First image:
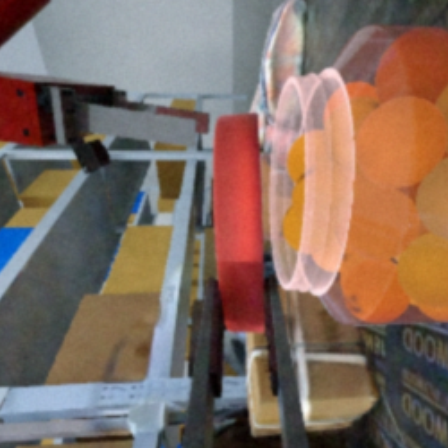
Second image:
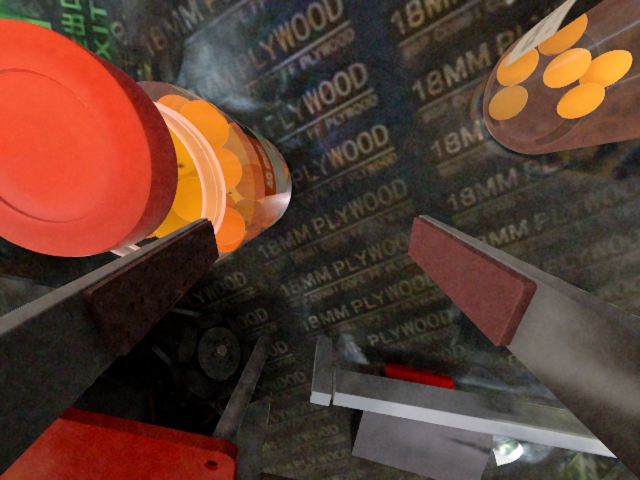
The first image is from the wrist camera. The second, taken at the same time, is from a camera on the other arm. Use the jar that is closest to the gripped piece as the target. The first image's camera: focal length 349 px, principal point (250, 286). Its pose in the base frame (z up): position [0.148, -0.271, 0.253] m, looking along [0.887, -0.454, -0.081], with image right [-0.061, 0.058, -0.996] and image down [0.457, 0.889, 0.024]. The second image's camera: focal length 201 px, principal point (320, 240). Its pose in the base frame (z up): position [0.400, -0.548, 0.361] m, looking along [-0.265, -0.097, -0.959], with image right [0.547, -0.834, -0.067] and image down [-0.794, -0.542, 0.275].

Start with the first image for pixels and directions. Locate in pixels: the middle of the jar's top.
(283, 191)
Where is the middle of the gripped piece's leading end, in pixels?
(260, 228)
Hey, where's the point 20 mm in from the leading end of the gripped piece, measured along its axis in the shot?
(227, 229)
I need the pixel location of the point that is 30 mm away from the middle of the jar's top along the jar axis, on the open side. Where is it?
(234, 191)
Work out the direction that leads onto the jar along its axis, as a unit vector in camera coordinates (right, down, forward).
[1.00, -0.02, 0.08]
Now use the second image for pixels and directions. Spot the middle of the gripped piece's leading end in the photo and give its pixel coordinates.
(81, 158)
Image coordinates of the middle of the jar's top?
(128, 187)
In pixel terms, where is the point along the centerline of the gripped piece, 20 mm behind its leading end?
(40, 152)
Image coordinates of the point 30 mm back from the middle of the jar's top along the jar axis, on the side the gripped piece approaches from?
(80, 188)
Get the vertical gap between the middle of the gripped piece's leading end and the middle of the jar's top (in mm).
15.0 mm
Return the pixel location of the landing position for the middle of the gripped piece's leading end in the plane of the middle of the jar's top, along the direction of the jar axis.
(105, 160)
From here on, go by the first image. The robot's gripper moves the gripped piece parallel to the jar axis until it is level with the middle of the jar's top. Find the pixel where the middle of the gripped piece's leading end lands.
(284, 227)
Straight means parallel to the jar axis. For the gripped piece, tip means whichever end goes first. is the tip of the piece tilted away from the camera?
no
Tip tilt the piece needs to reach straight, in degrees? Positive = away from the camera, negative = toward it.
+5°
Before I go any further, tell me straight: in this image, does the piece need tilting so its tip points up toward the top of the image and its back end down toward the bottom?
No
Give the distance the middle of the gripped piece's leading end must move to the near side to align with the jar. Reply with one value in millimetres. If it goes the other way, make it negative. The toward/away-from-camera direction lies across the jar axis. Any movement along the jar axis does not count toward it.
-6.6
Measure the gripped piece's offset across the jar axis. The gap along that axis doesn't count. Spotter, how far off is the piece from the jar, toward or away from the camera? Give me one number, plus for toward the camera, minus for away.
+6.6 mm
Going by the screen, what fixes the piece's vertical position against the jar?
Bring it higher
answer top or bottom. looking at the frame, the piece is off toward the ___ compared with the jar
bottom
